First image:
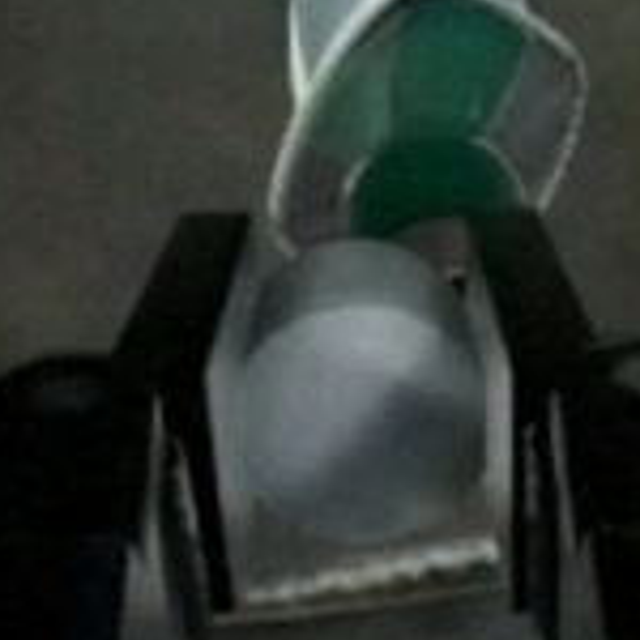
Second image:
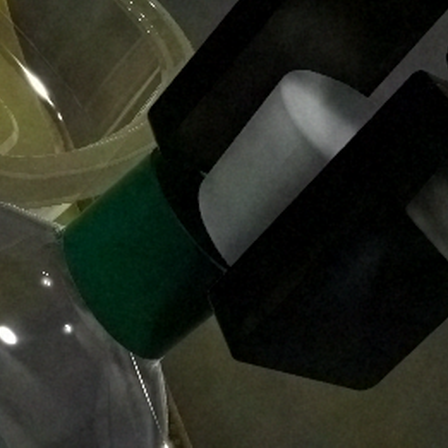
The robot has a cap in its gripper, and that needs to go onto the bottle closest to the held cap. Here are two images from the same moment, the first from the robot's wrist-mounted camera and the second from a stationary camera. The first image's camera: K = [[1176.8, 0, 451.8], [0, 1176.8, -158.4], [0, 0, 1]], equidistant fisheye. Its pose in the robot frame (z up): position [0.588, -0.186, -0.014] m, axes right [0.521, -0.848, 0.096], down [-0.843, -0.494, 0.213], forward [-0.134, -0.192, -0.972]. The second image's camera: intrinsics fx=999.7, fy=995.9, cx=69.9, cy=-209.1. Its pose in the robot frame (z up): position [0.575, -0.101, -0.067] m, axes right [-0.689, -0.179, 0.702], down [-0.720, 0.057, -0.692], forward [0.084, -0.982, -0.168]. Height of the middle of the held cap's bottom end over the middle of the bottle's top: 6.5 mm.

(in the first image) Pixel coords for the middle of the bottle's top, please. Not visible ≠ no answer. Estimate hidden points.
(448, 293)
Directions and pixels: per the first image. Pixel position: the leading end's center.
(357, 348)
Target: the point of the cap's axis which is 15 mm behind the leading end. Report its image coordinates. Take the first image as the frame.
(360, 412)
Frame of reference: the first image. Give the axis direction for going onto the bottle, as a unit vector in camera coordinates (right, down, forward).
[-0.10, -0.21, 0.97]
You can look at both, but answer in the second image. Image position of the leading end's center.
(277, 245)
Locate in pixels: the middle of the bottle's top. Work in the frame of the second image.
(204, 211)
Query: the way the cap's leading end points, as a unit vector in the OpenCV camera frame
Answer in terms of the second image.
[-0.50, 0.82, 0.28]
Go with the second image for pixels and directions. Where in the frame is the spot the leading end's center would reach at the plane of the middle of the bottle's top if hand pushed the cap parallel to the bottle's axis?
(238, 277)
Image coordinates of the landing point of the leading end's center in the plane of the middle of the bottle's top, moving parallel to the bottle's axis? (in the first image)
(355, 311)
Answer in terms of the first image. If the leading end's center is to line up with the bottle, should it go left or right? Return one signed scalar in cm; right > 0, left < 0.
0.95
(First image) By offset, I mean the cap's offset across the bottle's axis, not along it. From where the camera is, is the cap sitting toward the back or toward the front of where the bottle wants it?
back
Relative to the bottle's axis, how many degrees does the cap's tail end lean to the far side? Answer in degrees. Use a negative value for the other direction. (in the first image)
-15
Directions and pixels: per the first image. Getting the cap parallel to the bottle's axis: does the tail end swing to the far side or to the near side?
far side
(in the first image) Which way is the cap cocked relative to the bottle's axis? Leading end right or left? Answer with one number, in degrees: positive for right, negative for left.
-1
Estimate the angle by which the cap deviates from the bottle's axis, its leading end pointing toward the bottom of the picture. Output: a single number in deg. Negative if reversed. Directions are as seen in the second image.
9
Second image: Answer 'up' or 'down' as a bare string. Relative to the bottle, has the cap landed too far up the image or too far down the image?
down
